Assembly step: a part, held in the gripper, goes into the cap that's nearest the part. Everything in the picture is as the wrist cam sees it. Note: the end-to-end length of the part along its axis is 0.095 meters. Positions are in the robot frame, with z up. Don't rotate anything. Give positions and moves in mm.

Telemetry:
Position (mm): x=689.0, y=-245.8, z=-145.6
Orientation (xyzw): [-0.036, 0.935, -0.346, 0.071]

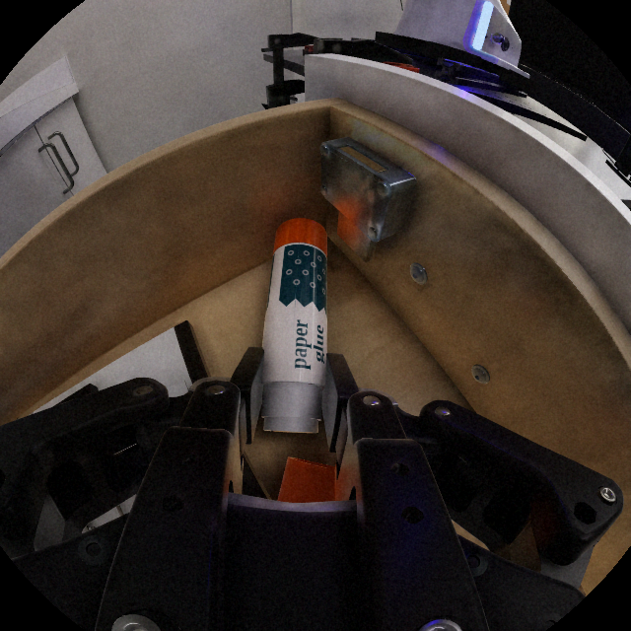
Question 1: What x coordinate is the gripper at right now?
689.0 mm
